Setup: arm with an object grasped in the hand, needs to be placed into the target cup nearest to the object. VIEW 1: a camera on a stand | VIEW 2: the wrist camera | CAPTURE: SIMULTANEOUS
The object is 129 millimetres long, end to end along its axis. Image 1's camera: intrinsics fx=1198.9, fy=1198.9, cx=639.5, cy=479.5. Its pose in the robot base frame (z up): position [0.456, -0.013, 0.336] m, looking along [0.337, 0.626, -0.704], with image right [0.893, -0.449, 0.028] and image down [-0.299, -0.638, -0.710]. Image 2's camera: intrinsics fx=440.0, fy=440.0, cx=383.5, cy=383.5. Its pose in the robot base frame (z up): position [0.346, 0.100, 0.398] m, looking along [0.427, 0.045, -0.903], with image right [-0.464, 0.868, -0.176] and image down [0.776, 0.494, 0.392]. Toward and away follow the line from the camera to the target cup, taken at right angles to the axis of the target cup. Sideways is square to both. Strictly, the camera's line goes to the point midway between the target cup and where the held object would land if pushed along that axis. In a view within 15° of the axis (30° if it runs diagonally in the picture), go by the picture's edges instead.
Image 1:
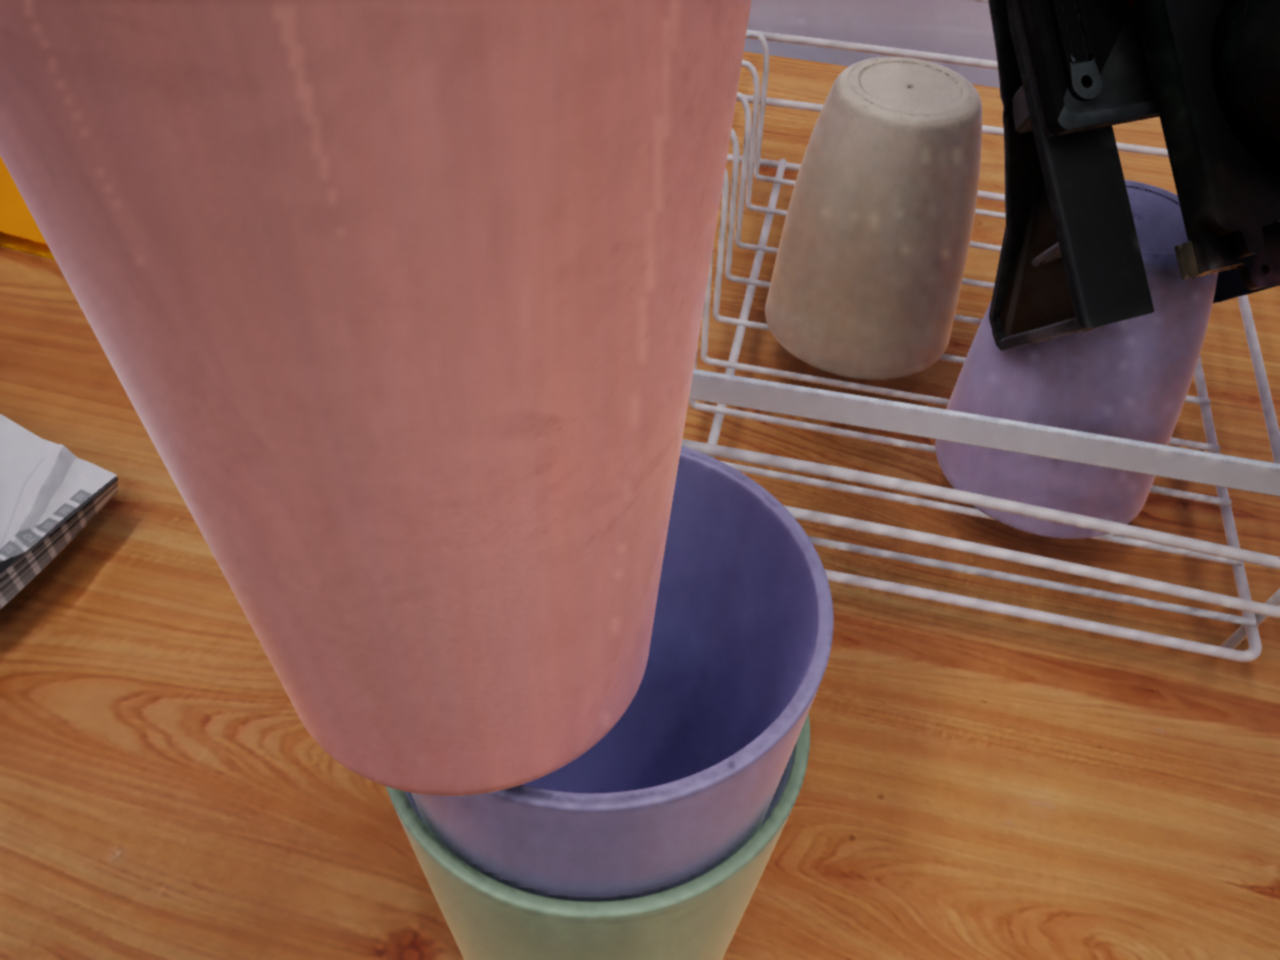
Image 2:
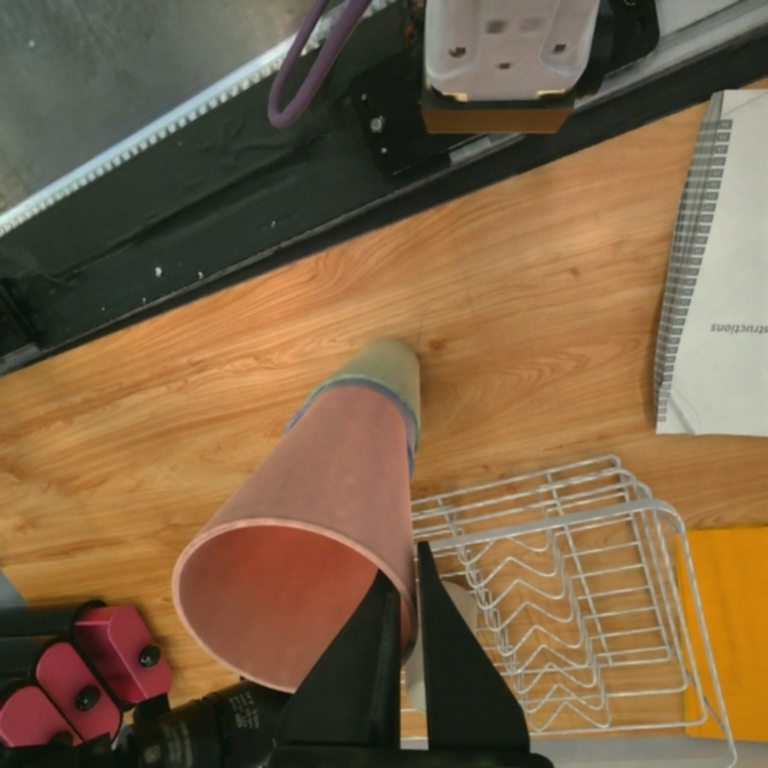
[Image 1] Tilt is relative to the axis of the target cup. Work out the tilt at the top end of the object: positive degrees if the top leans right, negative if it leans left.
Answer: -1.9°
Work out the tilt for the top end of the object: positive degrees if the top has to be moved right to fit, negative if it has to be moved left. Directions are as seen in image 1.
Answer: +1.9°
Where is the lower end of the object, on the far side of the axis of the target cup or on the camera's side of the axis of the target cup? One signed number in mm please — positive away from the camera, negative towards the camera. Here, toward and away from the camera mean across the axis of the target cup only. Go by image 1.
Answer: -13
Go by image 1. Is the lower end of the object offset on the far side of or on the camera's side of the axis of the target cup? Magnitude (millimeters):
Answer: Camera's side, 13 mm
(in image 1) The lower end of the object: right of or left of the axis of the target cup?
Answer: Left
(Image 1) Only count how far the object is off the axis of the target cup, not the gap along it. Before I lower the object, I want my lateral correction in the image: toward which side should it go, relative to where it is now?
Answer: The right.
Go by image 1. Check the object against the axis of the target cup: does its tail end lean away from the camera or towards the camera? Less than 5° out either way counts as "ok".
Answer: ok
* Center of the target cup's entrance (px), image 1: (595, 593)
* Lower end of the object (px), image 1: (472, 650)
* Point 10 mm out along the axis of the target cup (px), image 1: (595, 557)
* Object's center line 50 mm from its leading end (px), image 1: (436, 424)
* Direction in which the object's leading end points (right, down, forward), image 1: [0.01, 0.75, 0.66]
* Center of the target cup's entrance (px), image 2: (345, 459)
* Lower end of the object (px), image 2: (355, 429)
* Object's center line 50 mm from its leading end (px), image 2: (339, 479)
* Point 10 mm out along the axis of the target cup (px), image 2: (341, 468)
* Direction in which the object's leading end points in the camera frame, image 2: [0.11, -0.42, 0.90]
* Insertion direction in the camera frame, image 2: [0.18, -0.39, 0.90]
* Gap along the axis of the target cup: 3 mm
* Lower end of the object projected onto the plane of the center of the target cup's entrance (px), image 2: (357, 427)
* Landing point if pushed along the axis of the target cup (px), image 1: (473, 660)
